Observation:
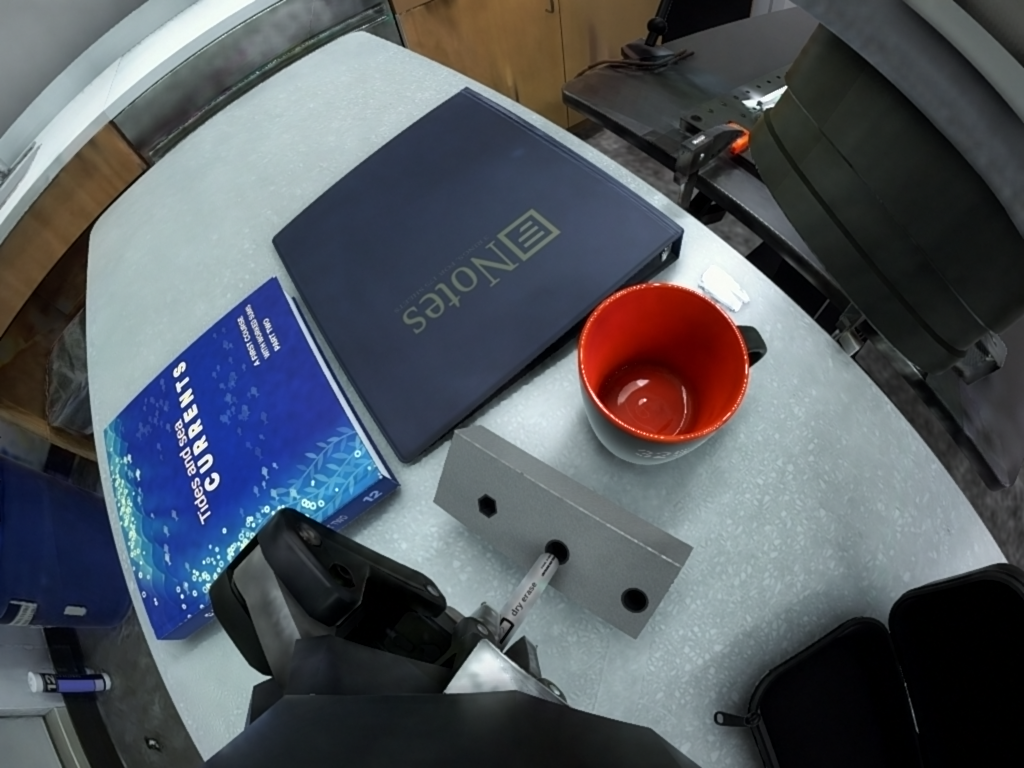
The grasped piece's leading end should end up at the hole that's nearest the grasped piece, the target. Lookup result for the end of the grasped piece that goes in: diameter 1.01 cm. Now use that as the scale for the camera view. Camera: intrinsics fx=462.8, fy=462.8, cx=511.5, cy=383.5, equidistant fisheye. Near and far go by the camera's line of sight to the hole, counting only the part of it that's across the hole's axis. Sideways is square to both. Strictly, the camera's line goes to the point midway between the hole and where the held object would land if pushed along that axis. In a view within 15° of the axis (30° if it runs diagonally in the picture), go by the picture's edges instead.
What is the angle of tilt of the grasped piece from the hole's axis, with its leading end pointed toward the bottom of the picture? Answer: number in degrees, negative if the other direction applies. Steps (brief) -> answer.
Leading end at [549, 561]
30 mm back along its center line: [522, 600]
If it were straight, that would be at [514, 586]
The difference has a component of 15.8 px toward the bottom of the picture
At about 2.34 px/mm, that's 15.8 / 2.34 = 6.8 mm
Its rear end leans asin(6.8 / 30) = 13° that way, so its leading end points toward the top of the picture
Final answer: -13

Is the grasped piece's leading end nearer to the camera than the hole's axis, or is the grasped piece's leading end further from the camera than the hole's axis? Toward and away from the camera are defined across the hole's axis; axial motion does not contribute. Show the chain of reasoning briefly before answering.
Leading end at [549, 561], hole at [557, 552]
Gap along the axis ≈ 4.4 mm
Pushed straight in, it lands at [553, 557]
Its miss has a component of 5.8 px further from the camera
Scale that way ≈ 1.7 px/mm
Offset = 5.8 / 1.7 = 3.4 mm
Final answer: further

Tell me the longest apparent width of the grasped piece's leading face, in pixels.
21 px

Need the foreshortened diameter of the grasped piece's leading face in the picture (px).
16 px

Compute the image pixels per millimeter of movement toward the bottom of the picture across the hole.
2.1

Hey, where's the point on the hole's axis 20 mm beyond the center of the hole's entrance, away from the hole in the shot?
[535, 568]

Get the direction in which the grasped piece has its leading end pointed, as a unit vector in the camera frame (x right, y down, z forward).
[0.43, -0.25, 0.87]
